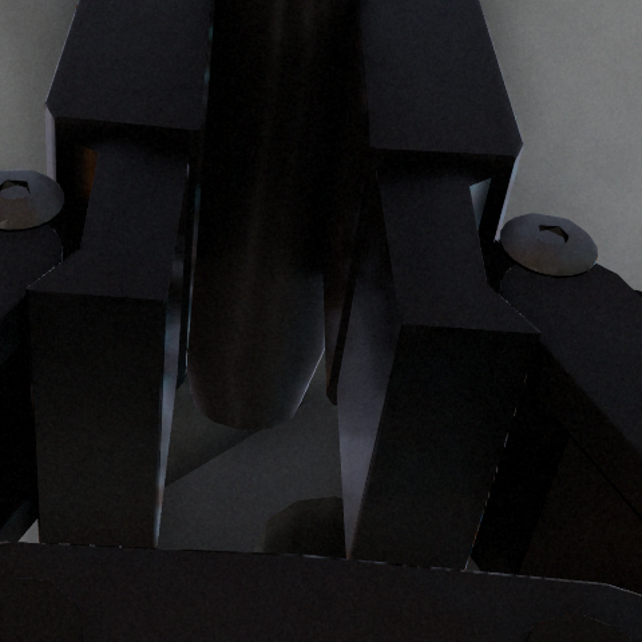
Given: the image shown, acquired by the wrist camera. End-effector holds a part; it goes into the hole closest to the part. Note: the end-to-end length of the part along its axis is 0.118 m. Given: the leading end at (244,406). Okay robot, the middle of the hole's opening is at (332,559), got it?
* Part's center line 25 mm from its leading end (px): (276,86)
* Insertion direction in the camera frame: [-0.06, 0.75, 0.66]
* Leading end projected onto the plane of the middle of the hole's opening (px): (231,552)
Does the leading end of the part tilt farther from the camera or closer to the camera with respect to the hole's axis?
Closer
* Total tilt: 11.0 degrees
